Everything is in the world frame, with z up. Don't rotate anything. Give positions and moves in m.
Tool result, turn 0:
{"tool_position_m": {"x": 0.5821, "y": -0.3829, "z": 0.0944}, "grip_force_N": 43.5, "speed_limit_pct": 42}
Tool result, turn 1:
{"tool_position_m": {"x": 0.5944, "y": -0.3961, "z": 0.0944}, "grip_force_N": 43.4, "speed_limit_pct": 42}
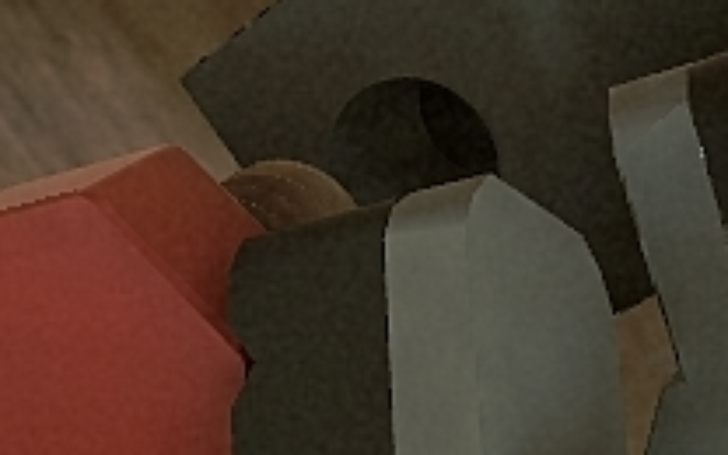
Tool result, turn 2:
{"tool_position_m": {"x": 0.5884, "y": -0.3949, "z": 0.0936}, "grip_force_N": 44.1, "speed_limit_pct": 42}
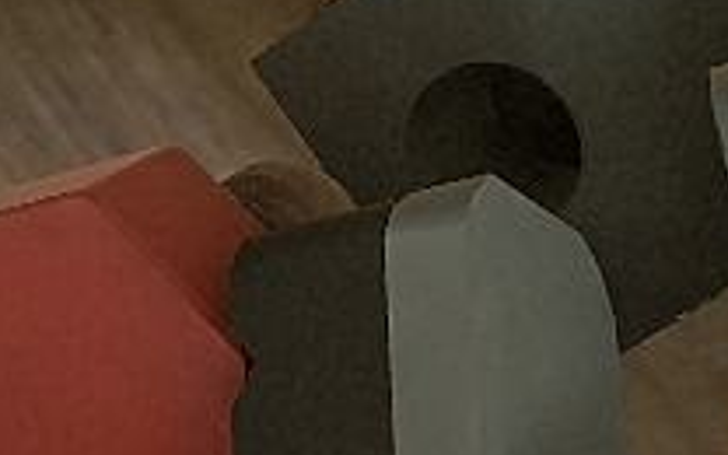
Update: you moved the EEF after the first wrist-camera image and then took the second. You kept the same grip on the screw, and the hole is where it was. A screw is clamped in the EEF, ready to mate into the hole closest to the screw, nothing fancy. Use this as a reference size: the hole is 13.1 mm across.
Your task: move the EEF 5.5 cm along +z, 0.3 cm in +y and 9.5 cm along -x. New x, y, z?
{"x": 0.4934, "y": -0.3919, "z": 0.1486}
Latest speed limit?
42%
